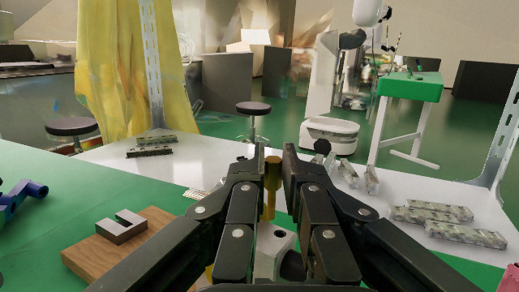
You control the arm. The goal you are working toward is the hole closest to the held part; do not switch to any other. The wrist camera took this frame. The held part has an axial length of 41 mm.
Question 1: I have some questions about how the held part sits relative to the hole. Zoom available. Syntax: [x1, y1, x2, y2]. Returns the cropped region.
[220, 160, 320, 260]
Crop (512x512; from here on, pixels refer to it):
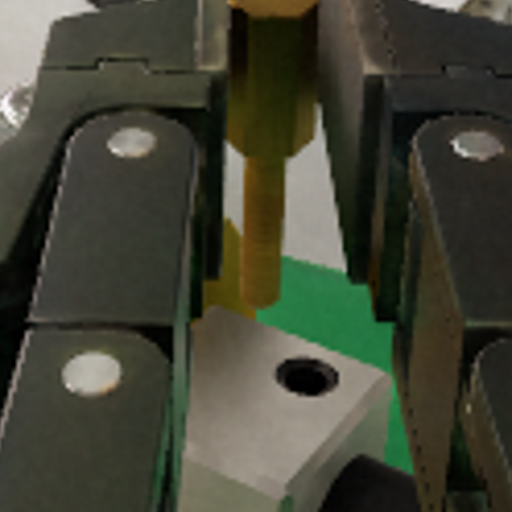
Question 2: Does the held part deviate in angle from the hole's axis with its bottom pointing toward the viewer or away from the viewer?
Away
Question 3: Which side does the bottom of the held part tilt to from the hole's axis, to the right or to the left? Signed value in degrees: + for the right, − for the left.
1
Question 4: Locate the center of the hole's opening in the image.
[306, 376]
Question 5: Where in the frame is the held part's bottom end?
[259, 300]
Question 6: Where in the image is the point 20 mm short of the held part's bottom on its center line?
[265, 159]
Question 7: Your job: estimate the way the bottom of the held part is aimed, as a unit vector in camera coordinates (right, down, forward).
[-0.02, 0.92, 0.38]
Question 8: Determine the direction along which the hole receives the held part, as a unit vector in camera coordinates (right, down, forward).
[-0.05, 0.94, 0.33]
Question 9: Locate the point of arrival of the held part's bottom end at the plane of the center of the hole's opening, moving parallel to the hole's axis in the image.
[254, 371]
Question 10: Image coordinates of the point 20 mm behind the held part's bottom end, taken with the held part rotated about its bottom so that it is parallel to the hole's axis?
[269, 154]
